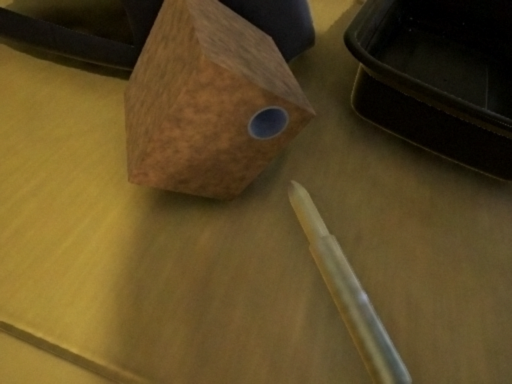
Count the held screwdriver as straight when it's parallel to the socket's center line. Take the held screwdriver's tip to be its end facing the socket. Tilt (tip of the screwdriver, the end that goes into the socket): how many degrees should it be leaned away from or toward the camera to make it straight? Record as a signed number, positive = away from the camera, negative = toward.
2°
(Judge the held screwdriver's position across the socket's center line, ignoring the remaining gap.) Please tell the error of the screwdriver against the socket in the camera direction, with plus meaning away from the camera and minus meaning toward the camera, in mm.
+1.9 mm
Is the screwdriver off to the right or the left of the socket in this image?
The left
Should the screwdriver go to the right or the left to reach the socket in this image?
The right
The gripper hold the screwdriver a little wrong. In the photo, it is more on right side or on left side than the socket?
Left side
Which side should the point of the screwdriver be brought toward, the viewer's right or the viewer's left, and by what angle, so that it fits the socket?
The viewer's right, 3°
